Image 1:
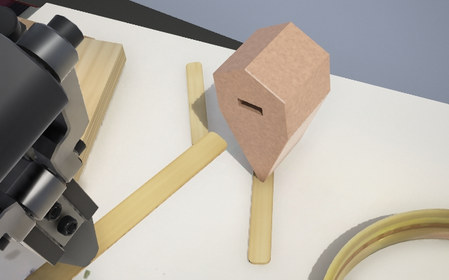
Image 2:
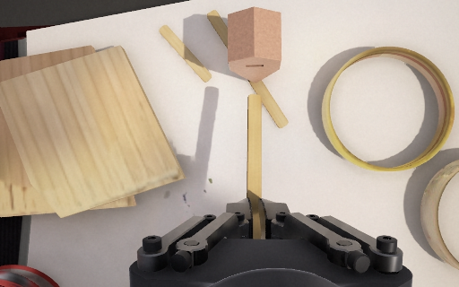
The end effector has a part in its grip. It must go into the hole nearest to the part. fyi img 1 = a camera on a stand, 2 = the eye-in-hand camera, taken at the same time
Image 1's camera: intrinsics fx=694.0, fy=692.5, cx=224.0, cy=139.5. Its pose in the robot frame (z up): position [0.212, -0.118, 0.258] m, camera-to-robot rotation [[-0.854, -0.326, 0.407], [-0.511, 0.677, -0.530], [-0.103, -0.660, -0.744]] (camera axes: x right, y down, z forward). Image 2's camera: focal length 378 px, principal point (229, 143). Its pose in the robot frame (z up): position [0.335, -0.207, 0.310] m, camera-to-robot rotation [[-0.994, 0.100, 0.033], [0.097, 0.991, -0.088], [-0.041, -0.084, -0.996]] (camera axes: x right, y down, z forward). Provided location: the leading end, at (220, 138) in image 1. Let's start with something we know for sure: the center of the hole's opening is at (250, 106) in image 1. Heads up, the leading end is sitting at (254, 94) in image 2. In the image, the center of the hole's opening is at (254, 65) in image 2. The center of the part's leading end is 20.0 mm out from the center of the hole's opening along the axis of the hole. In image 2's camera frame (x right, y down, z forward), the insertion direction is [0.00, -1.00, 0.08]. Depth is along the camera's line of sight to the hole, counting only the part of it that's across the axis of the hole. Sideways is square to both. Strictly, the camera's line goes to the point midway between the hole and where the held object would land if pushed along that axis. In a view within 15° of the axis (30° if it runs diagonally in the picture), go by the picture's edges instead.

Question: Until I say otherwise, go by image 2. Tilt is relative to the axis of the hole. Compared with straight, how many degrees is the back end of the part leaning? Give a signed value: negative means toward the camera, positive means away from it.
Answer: -10°

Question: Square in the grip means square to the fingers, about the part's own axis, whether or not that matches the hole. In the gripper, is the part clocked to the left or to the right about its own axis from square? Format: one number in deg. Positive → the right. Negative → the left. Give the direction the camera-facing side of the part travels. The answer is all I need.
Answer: 19

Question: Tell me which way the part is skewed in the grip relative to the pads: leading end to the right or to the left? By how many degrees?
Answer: 1° right

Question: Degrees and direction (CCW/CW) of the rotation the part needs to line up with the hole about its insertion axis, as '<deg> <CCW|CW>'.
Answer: 22 CCW

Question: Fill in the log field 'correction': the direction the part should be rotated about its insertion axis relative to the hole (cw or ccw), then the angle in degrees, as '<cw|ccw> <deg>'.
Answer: ccw 22

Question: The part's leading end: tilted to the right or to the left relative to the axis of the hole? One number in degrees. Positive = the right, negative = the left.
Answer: 1

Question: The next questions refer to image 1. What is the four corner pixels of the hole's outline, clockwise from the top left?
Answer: (237, 98), (262, 108), (263, 115), (238, 105)

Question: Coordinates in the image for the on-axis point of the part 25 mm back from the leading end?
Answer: (178, 172)

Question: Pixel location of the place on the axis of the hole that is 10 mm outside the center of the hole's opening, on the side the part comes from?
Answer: (235, 122)

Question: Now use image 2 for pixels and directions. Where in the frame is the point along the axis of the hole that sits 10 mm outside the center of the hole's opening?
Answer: (254, 80)

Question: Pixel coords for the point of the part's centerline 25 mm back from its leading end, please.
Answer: (254, 129)

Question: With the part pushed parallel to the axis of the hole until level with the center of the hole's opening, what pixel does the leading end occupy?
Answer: (254, 65)

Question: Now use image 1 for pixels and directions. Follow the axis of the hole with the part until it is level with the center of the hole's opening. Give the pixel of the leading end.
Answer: (249, 106)
